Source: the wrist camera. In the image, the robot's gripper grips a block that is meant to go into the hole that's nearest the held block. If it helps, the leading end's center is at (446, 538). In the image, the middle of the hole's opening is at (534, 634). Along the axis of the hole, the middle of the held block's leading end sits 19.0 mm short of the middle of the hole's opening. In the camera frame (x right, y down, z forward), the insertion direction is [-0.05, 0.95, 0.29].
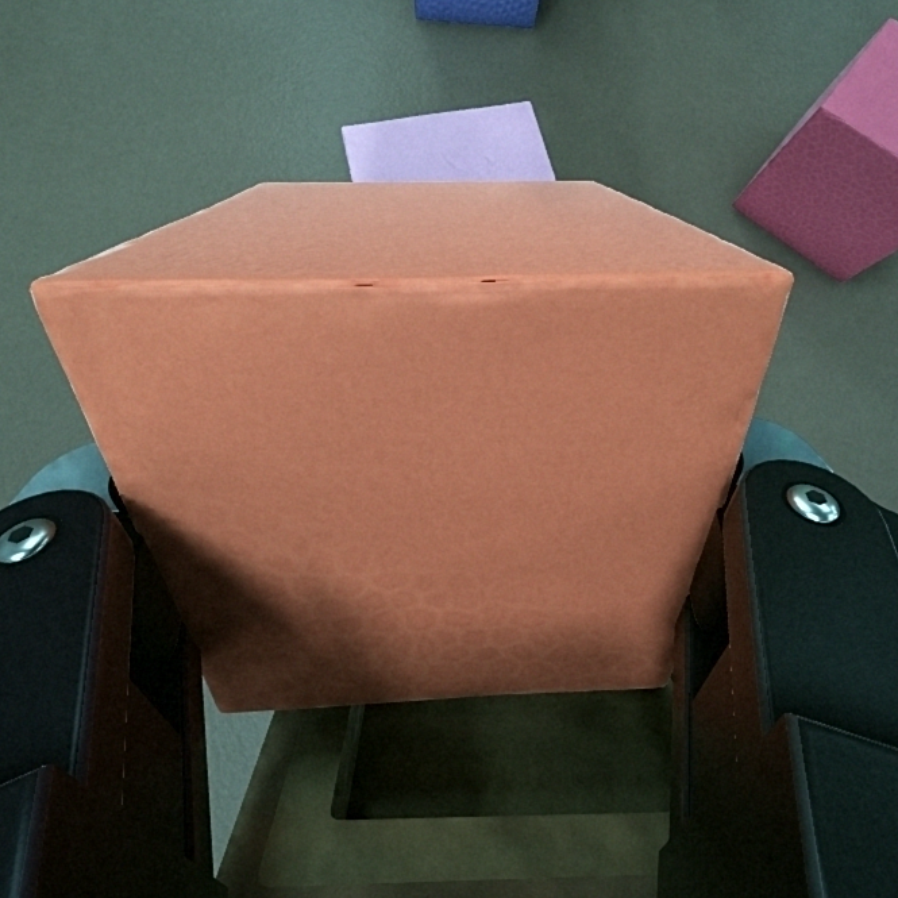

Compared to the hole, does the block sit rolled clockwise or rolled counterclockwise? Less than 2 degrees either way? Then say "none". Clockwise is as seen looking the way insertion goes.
none
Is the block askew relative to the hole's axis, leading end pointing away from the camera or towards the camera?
Away
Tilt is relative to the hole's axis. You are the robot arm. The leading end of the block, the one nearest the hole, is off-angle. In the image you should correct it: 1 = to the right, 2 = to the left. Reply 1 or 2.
2
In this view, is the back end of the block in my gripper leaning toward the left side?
Yes
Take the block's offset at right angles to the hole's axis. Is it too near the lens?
No
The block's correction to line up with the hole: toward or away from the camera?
Toward
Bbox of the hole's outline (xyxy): [328, 537, 803, 820]
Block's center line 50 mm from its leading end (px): (437, 284)
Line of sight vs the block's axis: 44 degrees
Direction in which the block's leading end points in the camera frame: [0.00, 0.87, 0.49]
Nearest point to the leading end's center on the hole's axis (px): (543, 551)
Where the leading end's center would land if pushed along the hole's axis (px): (443, 620)
